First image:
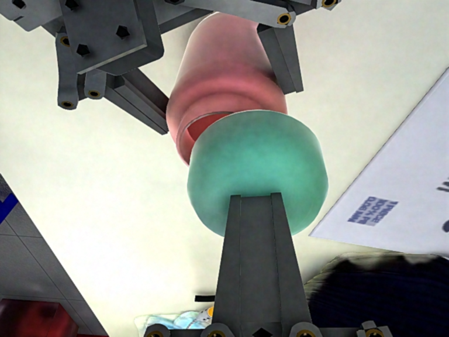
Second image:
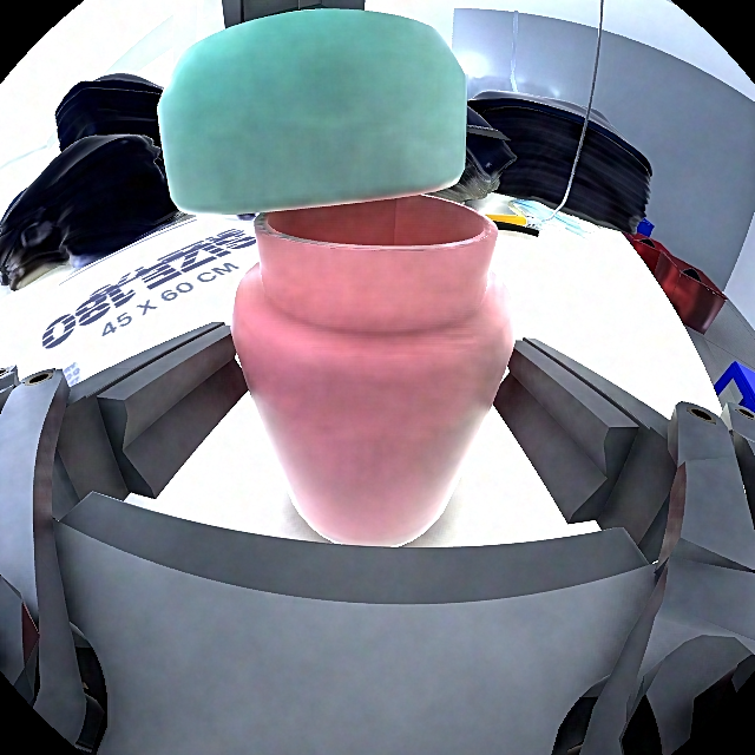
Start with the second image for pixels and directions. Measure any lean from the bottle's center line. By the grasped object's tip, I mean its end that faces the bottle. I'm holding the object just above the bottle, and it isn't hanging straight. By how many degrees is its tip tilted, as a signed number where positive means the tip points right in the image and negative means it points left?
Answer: 2.5°

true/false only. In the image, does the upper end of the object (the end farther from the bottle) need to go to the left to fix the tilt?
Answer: false

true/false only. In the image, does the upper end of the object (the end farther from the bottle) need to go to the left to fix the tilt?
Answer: false

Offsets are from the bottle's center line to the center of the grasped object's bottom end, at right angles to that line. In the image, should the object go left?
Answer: No

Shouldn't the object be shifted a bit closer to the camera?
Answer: Yes

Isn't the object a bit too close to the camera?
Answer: No

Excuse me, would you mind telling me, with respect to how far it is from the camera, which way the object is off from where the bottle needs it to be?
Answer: Too far from the camera

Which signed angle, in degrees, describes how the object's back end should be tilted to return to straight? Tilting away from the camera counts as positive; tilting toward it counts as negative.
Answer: +3.1°

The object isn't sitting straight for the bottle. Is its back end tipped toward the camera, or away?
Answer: Toward
